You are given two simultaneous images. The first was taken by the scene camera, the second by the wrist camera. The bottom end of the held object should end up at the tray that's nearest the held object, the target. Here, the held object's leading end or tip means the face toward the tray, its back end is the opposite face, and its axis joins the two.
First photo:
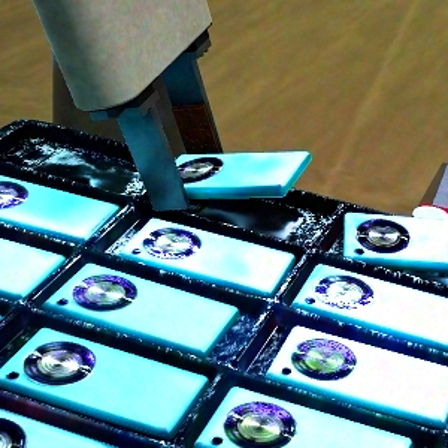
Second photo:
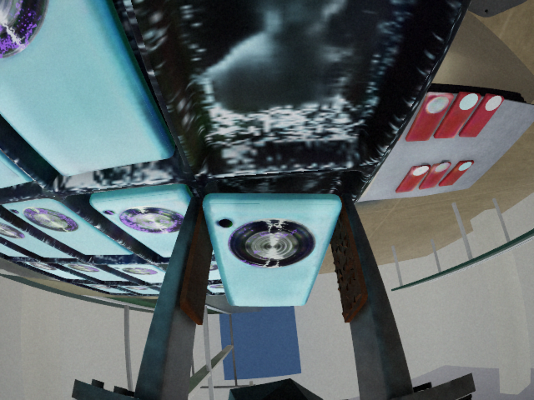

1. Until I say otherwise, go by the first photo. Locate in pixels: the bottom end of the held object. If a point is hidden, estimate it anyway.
(230, 178)
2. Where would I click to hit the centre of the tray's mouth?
(243, 201)
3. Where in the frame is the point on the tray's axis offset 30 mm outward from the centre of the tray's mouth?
(246, 164)
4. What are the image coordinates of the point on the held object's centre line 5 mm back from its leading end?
(229, 172)
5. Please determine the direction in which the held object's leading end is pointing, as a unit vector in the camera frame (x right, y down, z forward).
[0.19, 0.87, 0.46]
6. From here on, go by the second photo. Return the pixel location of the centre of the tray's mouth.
(279, 230)
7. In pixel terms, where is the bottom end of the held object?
(269, 261)
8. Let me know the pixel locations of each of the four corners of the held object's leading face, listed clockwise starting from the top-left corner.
(202, 191), (341, 192), (305, 297), (228, 298)
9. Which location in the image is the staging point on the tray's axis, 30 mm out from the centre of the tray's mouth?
(285, 280)
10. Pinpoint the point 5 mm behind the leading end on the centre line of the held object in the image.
(269, 269)
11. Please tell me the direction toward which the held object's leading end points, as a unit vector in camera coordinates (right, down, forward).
[-0.01, -0.72, 0.70]
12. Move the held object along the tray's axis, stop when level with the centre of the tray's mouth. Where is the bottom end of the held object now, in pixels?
(265, 227)
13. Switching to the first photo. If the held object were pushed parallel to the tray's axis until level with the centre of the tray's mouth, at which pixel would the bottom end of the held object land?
(228, 203)
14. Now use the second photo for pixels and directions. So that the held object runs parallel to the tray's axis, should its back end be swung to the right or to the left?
Right
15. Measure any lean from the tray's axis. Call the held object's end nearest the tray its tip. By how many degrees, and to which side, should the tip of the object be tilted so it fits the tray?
3° to the left
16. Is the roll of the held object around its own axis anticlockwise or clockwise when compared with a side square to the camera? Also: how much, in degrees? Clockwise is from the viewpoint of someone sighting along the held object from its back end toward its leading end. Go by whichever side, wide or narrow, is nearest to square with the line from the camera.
Clockwise, 2 degrees
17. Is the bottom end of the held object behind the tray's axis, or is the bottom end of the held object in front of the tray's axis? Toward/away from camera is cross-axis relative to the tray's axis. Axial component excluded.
In front
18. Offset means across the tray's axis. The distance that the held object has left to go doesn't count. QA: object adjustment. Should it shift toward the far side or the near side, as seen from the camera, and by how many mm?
Far side, 8.2 mm
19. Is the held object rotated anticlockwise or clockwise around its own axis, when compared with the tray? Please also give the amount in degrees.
Clockwise, 1 degree
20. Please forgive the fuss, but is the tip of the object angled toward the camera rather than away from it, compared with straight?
No
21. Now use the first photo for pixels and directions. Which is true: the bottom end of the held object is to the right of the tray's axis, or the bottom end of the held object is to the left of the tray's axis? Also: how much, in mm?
Left, 10.2 mm
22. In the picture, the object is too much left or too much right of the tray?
Too much left
